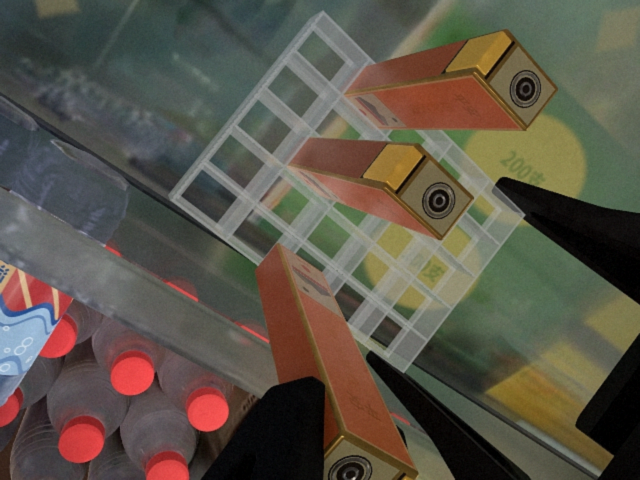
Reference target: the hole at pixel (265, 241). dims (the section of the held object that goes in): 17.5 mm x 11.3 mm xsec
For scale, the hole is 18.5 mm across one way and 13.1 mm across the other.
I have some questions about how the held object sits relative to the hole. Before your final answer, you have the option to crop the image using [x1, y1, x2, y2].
[140, 130, 390, 380]
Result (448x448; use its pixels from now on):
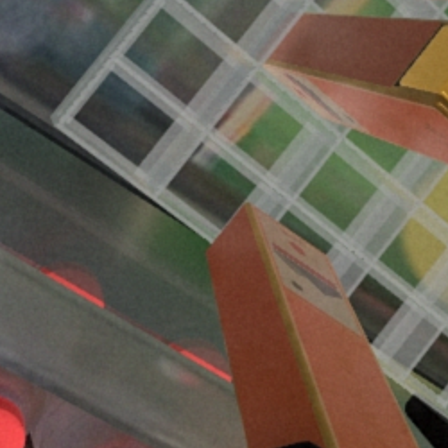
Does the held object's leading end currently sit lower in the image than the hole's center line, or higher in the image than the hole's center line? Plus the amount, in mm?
7 mm lower
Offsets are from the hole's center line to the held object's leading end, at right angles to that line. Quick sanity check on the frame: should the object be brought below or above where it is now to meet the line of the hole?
Above
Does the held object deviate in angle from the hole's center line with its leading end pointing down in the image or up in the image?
Up
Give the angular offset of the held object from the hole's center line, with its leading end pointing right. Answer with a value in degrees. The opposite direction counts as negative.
6
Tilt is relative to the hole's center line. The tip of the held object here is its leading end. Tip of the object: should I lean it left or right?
Left.
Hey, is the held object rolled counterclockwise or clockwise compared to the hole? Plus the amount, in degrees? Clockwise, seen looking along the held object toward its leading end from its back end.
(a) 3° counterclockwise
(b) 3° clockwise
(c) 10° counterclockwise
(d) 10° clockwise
a
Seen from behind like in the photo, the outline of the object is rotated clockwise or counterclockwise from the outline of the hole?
counterclockwise
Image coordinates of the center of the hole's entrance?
(225, 199)
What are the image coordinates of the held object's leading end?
(267, 254)
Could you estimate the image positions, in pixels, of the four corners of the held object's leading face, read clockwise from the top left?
(246, 198), (329, 256), (287, 307), (202, 252)
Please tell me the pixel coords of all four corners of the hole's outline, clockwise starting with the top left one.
(207, 135), (289, 200), (242, 260), (158, 197)
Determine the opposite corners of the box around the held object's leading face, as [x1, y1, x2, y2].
[202, 198, 329, 307]
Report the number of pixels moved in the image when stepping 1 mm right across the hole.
5.8
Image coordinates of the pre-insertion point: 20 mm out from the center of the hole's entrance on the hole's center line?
(253, 224)
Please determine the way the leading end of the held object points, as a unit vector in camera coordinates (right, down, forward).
[-0.19, -0.36, 0.91]
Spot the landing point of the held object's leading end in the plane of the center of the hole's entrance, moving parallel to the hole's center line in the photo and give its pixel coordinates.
(250, 238)
